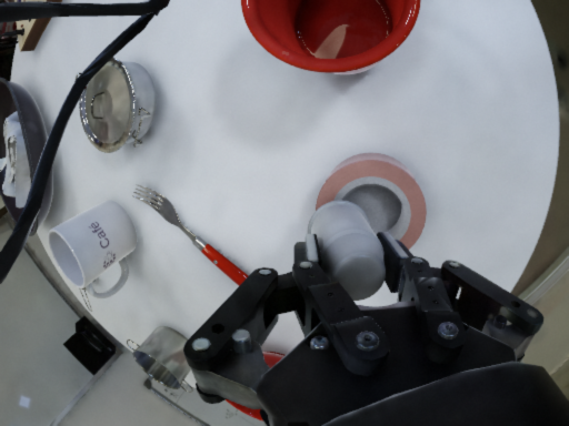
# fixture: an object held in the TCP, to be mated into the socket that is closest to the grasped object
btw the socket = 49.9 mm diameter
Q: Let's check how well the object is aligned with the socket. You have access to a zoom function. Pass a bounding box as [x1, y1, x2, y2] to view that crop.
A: [220, 120, 430, 330]
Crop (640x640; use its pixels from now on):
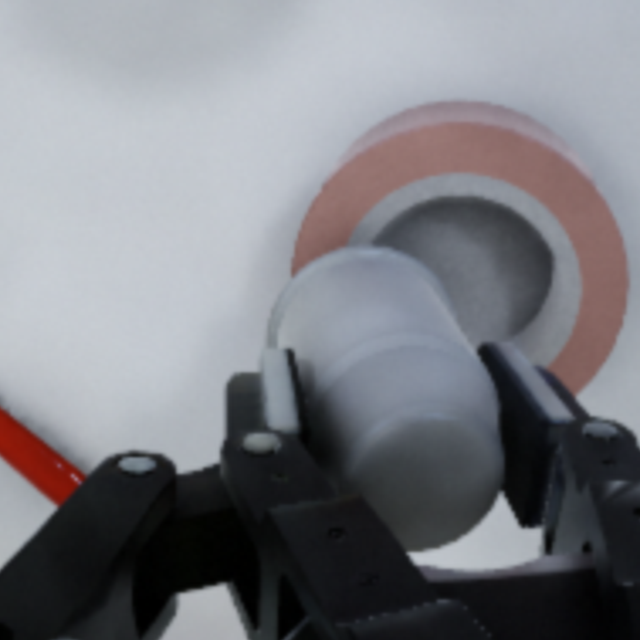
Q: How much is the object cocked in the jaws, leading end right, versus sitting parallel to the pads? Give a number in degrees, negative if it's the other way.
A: 0
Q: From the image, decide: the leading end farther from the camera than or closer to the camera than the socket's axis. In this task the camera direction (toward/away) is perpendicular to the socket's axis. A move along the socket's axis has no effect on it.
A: Farther
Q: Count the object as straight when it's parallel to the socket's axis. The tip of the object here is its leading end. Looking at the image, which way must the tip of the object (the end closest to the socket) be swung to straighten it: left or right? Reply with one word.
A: right
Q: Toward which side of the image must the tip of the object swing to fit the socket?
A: Right
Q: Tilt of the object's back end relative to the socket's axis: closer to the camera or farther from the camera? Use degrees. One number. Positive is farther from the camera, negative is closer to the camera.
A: -8
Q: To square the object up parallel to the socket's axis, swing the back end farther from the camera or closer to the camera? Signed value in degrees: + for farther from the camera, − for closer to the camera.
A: 8
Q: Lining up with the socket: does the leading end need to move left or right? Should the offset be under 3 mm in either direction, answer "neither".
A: Right
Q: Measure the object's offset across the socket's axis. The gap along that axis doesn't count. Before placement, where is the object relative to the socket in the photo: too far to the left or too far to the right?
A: It's too far to the left.
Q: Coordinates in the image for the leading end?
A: [361, 337]
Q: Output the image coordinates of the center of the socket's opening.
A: [459, 293]
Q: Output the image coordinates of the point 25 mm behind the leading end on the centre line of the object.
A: [379, 377]
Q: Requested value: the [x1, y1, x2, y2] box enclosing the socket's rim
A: [359, 195, 560, 383]
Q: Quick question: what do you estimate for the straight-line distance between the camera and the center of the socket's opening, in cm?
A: 20.6 cm
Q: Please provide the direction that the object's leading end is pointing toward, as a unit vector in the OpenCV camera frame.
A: [0.03, -0.29, 0.96]
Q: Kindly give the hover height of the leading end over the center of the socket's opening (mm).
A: 9
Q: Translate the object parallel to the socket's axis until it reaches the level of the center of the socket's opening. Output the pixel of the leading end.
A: [365, 321]
